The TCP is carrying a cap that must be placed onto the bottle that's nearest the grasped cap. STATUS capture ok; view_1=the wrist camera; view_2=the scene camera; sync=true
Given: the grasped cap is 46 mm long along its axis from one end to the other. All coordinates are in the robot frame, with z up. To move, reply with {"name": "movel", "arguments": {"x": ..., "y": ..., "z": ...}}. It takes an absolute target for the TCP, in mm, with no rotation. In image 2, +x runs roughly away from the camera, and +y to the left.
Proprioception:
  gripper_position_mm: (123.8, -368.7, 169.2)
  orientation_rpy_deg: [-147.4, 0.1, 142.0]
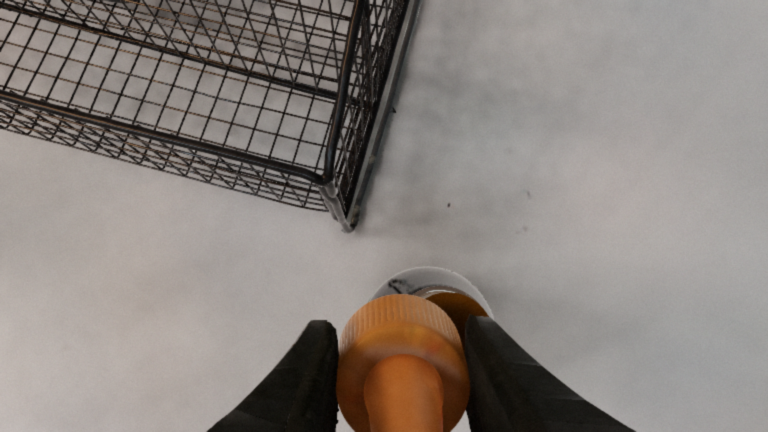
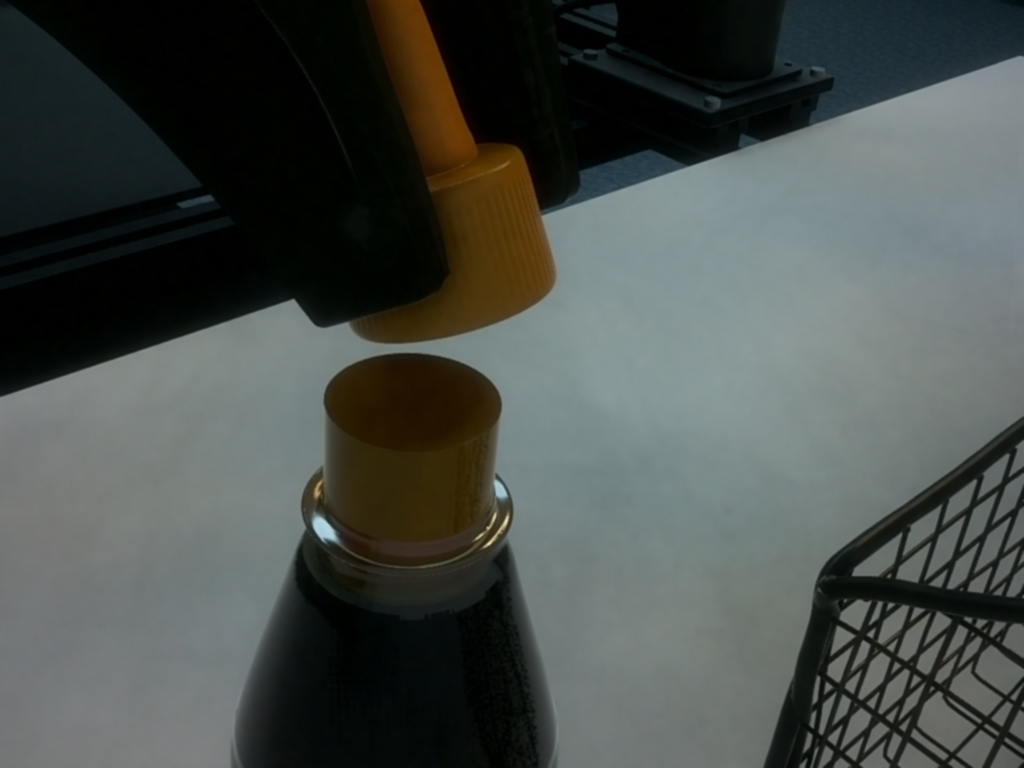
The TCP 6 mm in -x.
{"name": "movel", "arguments": {"x": 117.8, "y": -368.7, "z": 169.2}}

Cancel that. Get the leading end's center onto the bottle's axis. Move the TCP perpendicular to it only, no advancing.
{"name": "movel", "arguments": {"x": 110.9, "y": -362.4, "z": 169.2}}

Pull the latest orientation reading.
[-147.4, 0.1, 142.0]
